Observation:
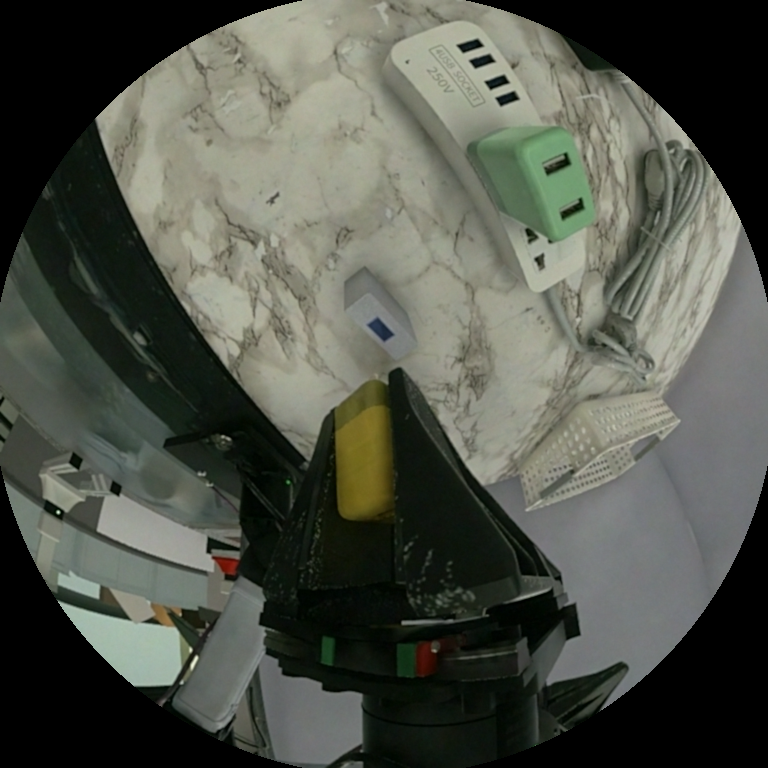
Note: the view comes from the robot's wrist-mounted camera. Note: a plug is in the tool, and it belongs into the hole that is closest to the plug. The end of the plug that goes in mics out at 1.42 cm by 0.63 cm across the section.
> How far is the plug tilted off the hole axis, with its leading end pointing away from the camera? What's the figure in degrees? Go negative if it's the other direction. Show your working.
If it were straight, the plug would be seen about 47° from end-on
It's seen about 48° from end-on
Its rear end leans 48 - 47 = 1° further from the camera, so its leading end points nearer to the camera
So: -1
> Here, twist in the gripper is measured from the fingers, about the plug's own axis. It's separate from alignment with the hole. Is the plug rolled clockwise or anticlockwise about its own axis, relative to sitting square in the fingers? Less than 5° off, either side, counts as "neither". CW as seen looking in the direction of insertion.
Anticlockwise
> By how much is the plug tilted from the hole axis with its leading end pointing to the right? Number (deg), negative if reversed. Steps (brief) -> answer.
Leading end at (383, 381)
20 mm back along its center line: (389, 416)
If it were straight, that would be at (388, 416)
The difference has a component of 0.0 px to the left
At about 2.41 px/mm, that's 0.0 / 2.41 = 0.0 mm
Its rear end leans asin(0.0 / 20) = 0° that way
So: 0
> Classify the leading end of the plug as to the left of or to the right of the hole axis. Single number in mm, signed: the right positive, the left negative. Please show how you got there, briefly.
Leading end at (383, 381), hole at (381, 330)
Gap along the axis ≈ 35.6 mm
Pushed straight in, it lands at (375, 335)
Its miss has a component of 6.3 px to the left
Scale that way ≈ 1.81 px/mm
Offset = 6.3 / 1.81 = 3.5 mm
So: -3.5
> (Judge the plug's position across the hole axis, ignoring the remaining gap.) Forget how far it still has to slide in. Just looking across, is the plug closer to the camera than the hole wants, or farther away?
farther away
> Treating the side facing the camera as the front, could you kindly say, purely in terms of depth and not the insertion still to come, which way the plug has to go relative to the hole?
Toward the front
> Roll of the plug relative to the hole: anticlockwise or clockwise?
Anticlockwise
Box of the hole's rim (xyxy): [366, 317, 394, 341]
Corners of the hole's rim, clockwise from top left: (366, 325), (377, 317), (394, 334), (384, 341)
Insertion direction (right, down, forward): [-0.12, -0.72, 0.68]
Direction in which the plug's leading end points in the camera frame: [-0.12, -0.74, 0.66]
